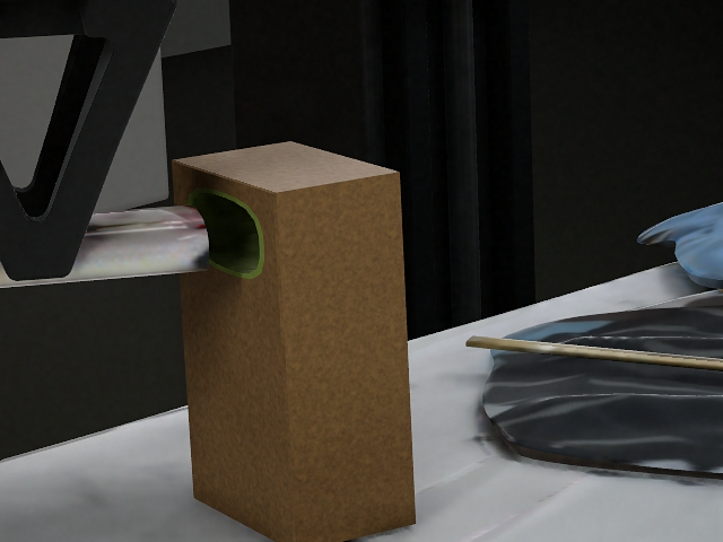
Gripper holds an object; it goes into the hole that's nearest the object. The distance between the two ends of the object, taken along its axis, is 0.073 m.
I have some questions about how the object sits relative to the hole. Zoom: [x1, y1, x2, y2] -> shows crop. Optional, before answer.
[0, 140, 290, 430]
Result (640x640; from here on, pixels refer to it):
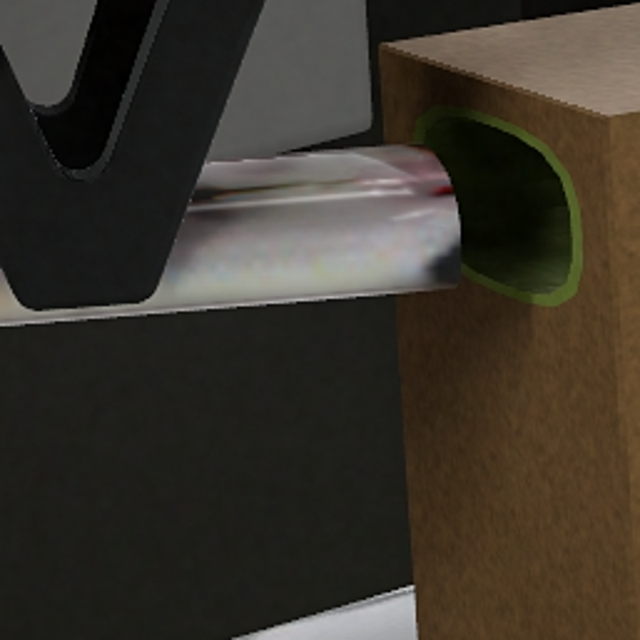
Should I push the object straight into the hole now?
No. Tilt the object's rear end 5.2° toward the bottom of the picture and 17.6° nearer to the camera, pivoting on its leading end. Then slide it straight in.
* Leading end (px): (438,214)
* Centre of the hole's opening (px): (495,204)
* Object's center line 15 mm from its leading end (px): (304,225)
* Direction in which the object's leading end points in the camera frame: [0.98, -0.08, 0.20]
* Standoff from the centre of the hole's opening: 7 mm
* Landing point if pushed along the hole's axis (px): (496,204)
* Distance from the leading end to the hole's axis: 0 mm
